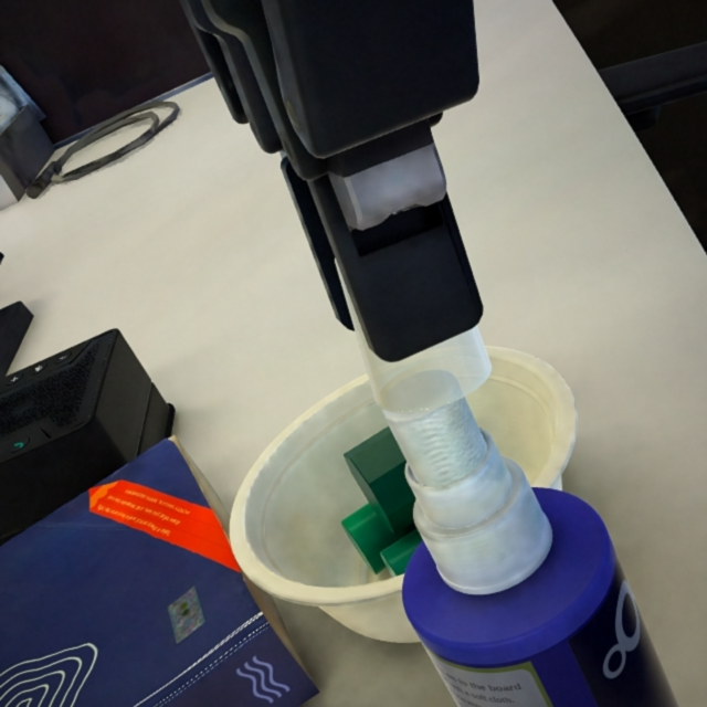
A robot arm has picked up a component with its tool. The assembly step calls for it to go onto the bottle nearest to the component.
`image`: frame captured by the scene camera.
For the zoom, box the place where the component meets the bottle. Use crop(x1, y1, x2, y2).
crop(340, 280, 580, 520)
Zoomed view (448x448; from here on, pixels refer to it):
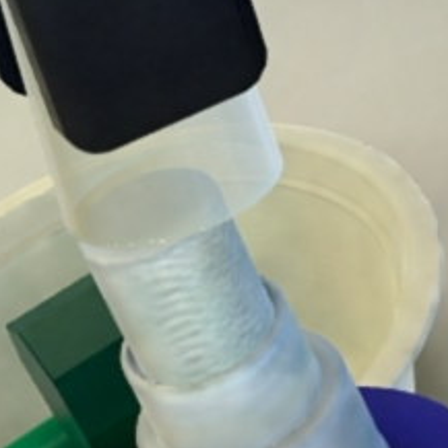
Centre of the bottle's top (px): (145, 212)
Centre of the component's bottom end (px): (173, 192)
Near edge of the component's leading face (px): (197, 234)
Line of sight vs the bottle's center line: 59°
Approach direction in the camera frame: [0.41, 0.79, 0.46]
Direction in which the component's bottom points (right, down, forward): [0.31, 0.88, 0.35]
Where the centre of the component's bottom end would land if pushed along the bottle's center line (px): (190, 226)
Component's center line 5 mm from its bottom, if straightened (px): (155, 156)

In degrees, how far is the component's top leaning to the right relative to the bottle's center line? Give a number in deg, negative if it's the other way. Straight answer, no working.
7

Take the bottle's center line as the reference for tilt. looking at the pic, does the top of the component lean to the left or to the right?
right

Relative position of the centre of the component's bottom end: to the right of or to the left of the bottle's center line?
Right

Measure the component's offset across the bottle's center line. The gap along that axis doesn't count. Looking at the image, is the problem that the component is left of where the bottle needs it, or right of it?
It's right of it.

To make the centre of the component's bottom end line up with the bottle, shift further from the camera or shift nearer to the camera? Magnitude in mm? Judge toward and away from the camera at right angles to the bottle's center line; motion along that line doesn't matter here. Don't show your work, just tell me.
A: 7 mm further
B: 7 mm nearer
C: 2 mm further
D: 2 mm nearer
A

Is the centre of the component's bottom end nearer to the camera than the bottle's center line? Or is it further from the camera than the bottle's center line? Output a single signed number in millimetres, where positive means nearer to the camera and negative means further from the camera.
7

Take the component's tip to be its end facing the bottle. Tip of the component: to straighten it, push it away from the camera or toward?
Away
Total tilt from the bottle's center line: 10°
